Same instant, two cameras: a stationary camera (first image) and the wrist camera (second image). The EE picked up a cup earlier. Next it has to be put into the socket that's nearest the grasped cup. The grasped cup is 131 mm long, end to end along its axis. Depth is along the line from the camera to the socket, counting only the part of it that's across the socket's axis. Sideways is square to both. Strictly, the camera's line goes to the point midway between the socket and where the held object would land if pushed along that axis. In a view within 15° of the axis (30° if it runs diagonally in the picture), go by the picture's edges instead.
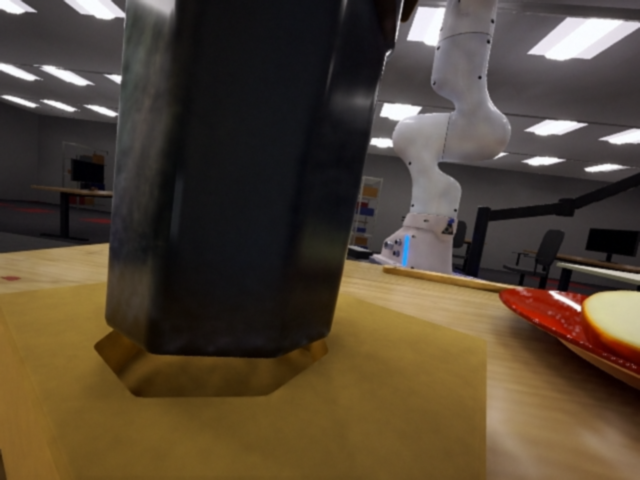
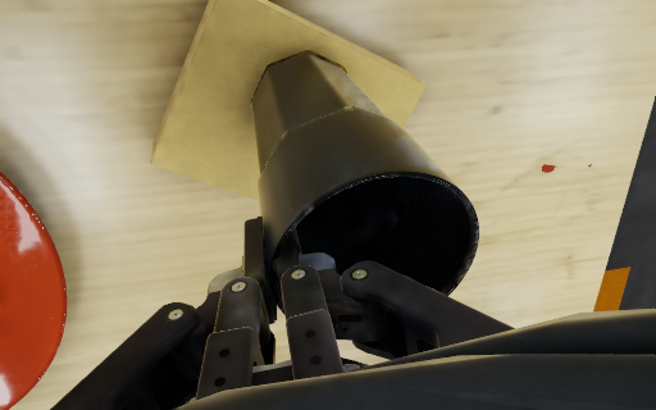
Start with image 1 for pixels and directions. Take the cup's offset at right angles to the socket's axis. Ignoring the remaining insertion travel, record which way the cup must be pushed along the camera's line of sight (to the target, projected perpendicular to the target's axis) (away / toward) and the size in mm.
Away, 4 mm
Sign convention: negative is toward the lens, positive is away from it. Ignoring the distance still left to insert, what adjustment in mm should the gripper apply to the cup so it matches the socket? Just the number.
4
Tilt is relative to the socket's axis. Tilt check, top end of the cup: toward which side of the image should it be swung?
Left
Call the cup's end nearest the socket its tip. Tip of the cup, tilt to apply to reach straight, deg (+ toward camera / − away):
-8°
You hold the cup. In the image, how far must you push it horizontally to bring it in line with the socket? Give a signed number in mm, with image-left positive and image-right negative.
+1 mm
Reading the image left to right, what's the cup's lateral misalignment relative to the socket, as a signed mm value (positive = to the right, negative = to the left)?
+1 mm
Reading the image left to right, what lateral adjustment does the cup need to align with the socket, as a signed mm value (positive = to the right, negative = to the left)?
-1 mm
